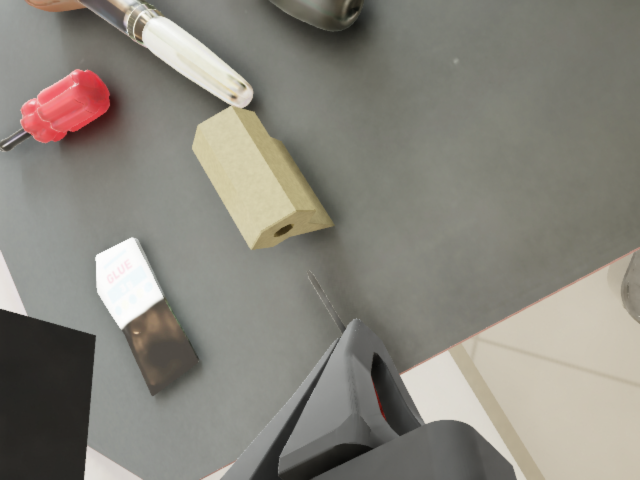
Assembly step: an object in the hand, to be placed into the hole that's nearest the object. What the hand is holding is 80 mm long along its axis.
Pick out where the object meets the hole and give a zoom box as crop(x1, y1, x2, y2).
crop(230, 180, 410, 360)
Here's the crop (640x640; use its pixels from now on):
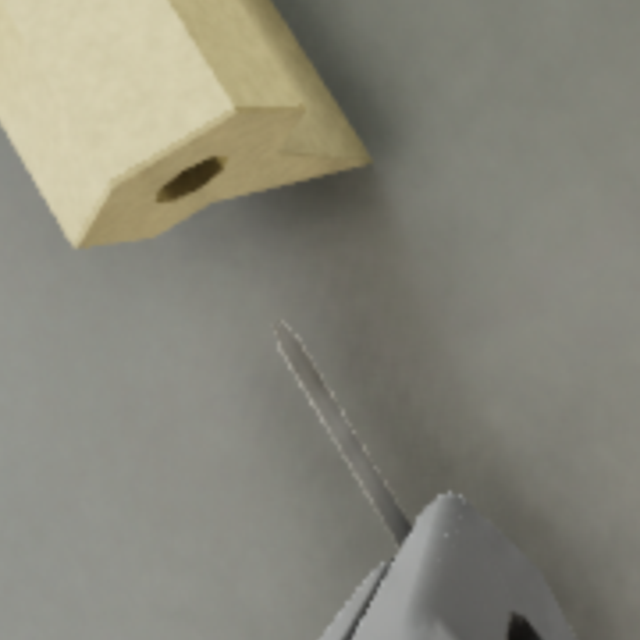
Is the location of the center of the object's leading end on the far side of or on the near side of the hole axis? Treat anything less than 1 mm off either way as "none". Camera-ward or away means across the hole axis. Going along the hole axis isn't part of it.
Far side
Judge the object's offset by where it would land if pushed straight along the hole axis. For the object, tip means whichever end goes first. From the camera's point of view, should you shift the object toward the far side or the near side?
The near side
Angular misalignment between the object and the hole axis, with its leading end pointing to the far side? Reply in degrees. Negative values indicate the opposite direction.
0
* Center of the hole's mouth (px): [192, 179]
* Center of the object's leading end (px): [274, 320]
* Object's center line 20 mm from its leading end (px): [378, 492]
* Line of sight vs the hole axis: 74 degrees
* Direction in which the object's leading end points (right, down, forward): [-0.51, -0.83, 0.23]
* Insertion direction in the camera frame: [-0.51, -0.83, 0.22]
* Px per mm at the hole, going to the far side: 2.8
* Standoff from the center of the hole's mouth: 14.5 mm
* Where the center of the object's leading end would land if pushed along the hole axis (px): [202, 201]
